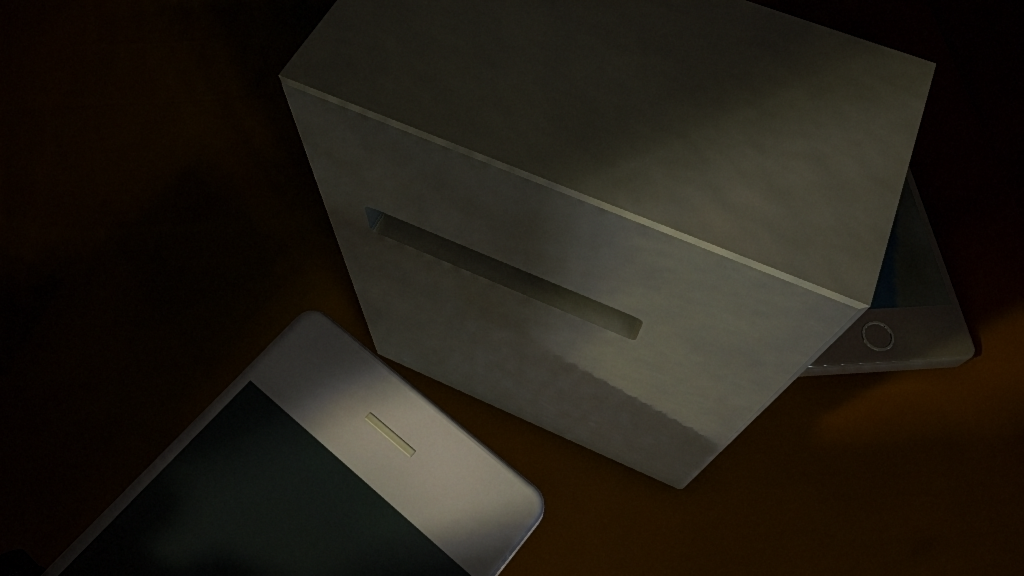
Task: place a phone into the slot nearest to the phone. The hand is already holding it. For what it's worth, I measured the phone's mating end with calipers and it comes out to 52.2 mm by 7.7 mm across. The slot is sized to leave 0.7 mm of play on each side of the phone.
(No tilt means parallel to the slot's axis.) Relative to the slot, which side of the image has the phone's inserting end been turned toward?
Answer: Right
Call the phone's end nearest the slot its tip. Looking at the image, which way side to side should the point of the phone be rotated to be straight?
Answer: Left
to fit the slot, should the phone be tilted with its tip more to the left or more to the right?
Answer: left
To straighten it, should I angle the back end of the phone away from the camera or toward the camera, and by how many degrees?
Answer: Toward the camera, 8 degrees
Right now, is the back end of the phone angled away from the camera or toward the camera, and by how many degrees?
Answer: Away from the camera, 8 degrees
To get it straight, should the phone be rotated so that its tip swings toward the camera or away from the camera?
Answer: Away from the camera
